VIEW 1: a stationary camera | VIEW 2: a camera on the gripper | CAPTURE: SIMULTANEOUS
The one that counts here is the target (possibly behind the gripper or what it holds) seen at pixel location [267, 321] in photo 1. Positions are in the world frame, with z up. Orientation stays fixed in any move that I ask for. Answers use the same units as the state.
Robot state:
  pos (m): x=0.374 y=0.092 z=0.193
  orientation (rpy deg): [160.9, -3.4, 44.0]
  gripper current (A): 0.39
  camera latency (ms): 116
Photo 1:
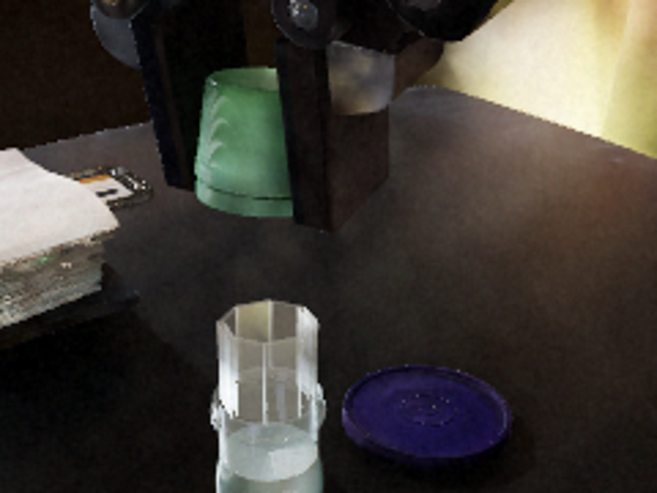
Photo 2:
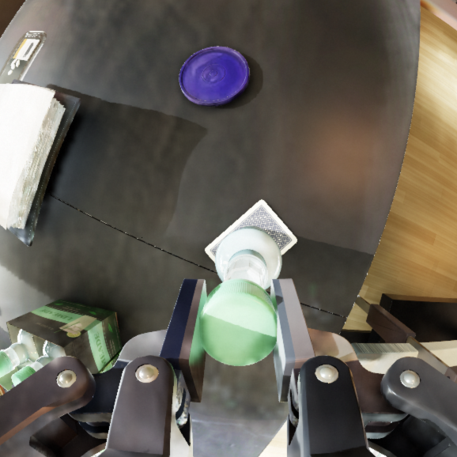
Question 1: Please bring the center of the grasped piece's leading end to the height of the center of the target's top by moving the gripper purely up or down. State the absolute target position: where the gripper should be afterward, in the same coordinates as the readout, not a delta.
x=0.374 y=0.092 z=0.166

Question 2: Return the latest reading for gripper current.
0.39 A
